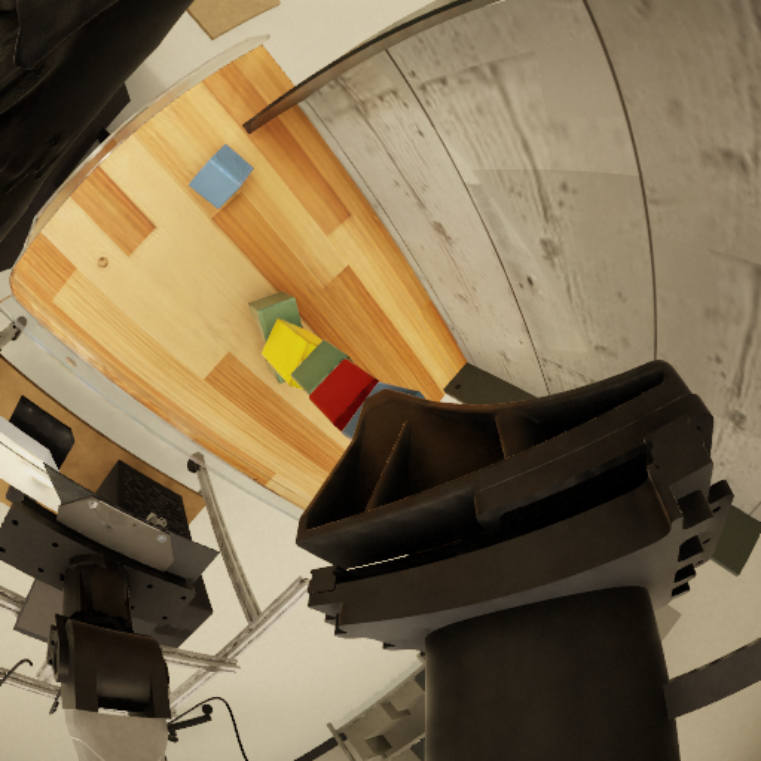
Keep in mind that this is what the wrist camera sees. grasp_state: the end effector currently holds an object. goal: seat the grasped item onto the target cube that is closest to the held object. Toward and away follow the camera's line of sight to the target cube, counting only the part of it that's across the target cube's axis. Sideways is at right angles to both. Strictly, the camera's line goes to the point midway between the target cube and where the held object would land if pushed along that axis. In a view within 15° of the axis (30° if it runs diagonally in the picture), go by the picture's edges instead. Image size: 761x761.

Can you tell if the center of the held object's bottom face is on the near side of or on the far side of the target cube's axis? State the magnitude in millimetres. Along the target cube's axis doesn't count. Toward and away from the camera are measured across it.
far side, 0.1 mm
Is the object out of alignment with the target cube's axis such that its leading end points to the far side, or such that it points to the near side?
far side
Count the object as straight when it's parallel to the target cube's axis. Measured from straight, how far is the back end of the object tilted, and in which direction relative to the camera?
9°, toward the camera
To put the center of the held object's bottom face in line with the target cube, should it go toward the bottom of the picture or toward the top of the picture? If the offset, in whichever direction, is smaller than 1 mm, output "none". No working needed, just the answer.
none
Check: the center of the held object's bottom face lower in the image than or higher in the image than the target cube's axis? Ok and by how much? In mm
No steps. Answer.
higher, 0.1 mm
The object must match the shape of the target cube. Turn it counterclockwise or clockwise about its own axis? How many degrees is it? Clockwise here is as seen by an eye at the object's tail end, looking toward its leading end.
clockwise, 1 degree
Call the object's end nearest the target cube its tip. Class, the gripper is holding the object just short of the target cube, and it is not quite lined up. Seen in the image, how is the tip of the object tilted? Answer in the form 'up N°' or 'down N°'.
down 11°
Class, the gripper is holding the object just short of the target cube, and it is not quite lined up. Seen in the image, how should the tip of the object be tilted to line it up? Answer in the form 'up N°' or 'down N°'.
up 11°
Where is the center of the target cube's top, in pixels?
(370, 417)
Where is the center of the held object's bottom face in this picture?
(378, 424)
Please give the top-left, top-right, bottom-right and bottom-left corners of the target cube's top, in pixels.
(375, 376), (405, 411), (365, 453), (330, 423)
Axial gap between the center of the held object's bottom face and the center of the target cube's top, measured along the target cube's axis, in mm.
7.4 mm
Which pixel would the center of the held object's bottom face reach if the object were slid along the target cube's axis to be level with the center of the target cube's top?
(370, 417)
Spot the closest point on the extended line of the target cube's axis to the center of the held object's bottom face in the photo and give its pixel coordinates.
(378, 424)
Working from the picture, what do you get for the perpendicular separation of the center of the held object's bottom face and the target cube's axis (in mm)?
0.2 mm
